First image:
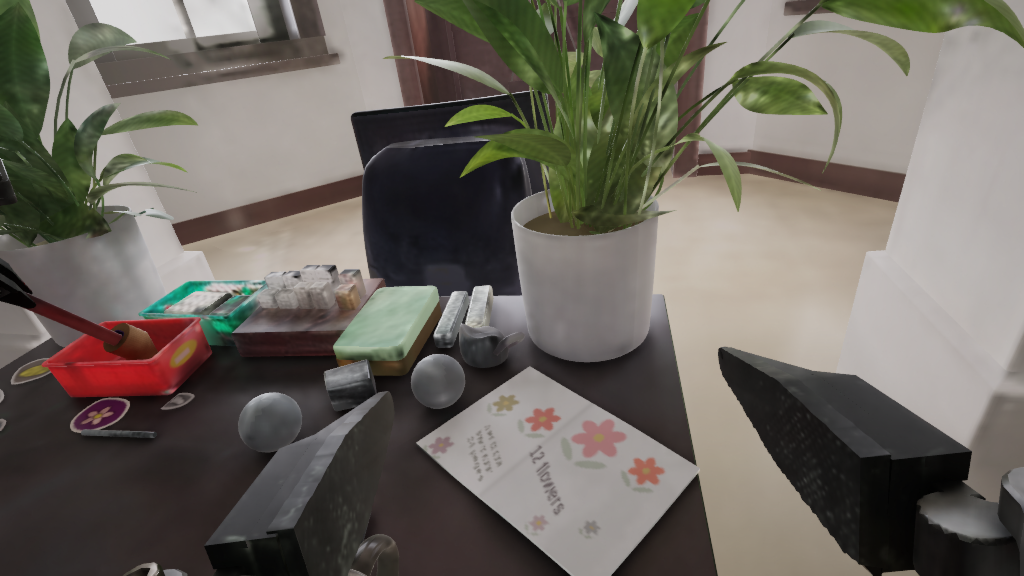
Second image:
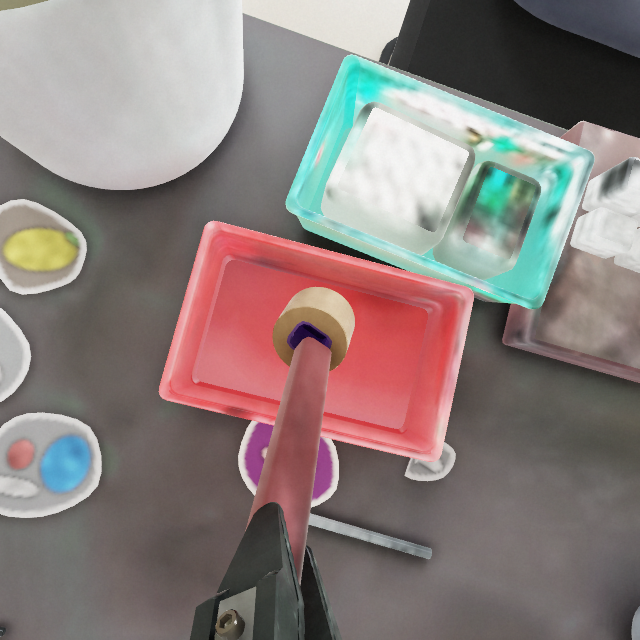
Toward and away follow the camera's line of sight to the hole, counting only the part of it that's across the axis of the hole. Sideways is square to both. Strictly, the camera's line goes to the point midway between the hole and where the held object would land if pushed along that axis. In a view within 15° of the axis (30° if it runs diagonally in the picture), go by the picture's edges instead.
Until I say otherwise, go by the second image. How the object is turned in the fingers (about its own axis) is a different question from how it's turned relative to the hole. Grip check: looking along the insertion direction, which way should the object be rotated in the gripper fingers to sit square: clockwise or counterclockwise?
Clockwise
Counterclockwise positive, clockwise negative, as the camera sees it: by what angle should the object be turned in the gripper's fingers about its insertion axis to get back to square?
-28.2°
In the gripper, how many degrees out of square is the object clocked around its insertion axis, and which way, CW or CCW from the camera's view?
28.2° CCW
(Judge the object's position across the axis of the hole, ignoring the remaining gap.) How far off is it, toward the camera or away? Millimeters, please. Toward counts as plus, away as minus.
-3.3 mm
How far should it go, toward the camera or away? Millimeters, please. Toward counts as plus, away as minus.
+3.3 mm
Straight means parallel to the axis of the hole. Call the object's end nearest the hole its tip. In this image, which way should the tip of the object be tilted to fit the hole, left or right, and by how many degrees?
Right, 6.6 degrees
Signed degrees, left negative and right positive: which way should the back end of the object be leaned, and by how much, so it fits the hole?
-6.6°
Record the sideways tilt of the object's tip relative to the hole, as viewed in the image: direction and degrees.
Left, 6.6°
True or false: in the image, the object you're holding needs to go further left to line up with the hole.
True
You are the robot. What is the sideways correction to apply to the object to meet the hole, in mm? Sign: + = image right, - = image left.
-3.8 mm
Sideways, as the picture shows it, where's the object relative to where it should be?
Too far right
